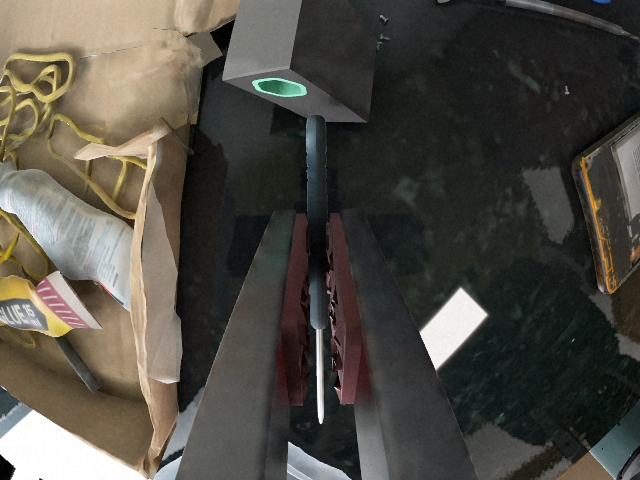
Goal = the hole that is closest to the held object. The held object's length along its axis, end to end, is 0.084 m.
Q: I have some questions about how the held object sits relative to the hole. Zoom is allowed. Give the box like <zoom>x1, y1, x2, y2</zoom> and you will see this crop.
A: <zoom>220, 40, 410, 230</zoom>
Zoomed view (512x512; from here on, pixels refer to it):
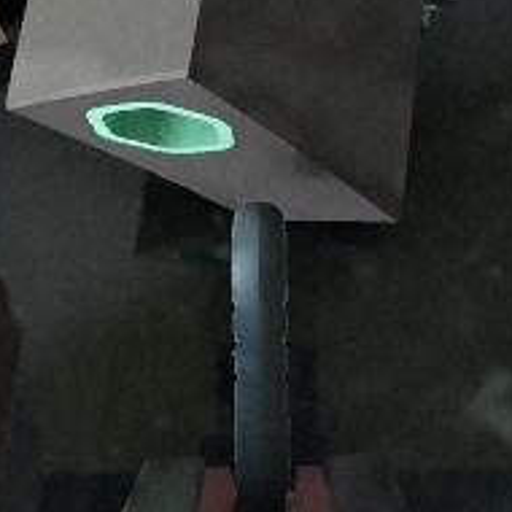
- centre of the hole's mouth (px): [161, 129]
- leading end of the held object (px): [258, 205]
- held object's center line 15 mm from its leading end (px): [260, 371]
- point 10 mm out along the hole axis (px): [144, 238]
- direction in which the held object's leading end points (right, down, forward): [-0.01, -0.99, -0.12]
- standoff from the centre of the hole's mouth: 5.2 mm
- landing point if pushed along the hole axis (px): [266, 151]
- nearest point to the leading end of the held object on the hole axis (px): [152, 185]
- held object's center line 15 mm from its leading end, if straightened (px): [237, 370]

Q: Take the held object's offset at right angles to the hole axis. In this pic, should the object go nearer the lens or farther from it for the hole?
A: Nearer

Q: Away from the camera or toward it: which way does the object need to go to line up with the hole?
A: toward

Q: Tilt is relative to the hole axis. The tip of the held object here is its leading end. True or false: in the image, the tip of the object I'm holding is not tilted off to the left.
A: False

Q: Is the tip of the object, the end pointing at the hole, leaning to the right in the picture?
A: No

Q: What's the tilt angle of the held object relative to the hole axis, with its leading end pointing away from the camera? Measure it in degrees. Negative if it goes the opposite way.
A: 3
